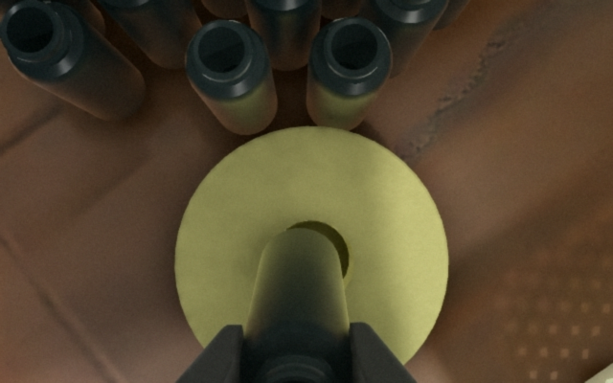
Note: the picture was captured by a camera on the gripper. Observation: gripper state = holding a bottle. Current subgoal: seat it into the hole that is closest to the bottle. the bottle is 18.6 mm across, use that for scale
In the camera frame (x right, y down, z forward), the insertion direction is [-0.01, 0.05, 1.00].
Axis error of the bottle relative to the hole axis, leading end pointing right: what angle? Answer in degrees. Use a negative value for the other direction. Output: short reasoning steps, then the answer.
Leading end at (300, 265)
50 mm back along its center line: (296, 366)
If it were straight, that would be at (299, 285)
The difference has a component of 3.2 px left
At about 6.23 px/mm, that's 3.2 / 6.23 = 0.5 mm
Its tail end leans asin(0.5 / 50) = 1° that way, so its leading end points right
Answer: 1
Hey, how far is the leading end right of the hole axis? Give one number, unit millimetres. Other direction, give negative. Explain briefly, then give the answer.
Leading end at (300, 265), hole at (311, 262)
Gap along the axis ≈ 11.4 mm
Pushed straight in, it lands at (300, 262)
Its miss has a component of 11.9 px left
Scale that way ≈ 3.99 px/mm
Offset = 11.9 / 3.99 = 3.0 mm
Answer: -3.0
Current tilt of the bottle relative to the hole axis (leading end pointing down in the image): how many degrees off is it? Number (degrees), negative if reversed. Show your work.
Leading end at (300, 265)
50 mm back along its center line: (296, 366)
If it were straight, that would be at (299, 285)
The difference has a component of 83.5 px down in the image
At about 6.28 px/mm, that's 83.5 / 6.28 = 13.3 mm
Its tail end leans asin(13.3 / 50) = 15° that way, so its leading end points up in the image
Answer: -15
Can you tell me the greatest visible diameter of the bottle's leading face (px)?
80
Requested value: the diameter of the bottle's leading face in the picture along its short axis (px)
76
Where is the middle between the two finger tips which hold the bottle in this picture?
(296, 352)
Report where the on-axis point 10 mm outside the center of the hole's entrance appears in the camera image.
(312, 264)
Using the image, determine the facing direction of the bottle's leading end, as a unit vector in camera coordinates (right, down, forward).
[0.00, -0.22, 0.98]
